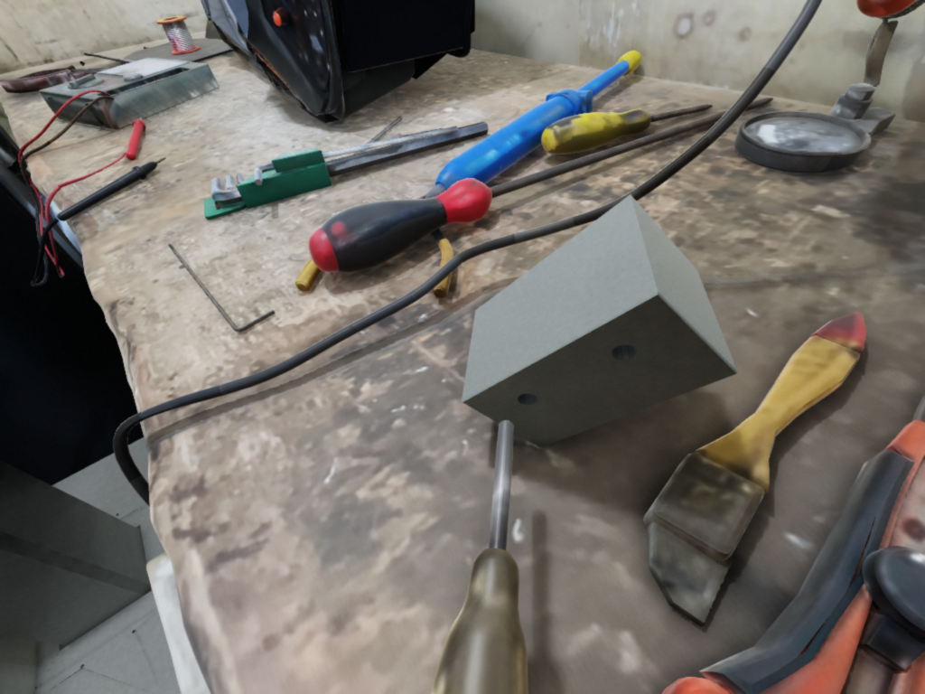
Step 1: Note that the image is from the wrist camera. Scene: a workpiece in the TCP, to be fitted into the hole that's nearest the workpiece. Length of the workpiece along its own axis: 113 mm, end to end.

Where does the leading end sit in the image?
(506, 422)
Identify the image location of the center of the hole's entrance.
(527, 399)
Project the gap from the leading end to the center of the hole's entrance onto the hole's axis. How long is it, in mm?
11.4 mm
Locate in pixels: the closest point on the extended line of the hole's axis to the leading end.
(526, 430)
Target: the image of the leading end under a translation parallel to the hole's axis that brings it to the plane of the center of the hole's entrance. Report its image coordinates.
(508, 392)
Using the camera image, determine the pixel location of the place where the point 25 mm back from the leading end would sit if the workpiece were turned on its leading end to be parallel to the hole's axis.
(500, 505)
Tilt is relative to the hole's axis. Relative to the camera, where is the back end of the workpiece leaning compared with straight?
Toward the camera
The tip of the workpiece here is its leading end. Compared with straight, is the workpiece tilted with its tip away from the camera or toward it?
It's tilted with its tip away from the camera.
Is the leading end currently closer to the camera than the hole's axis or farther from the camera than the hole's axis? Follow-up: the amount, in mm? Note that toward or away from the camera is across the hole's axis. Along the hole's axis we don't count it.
3.4 mm closer
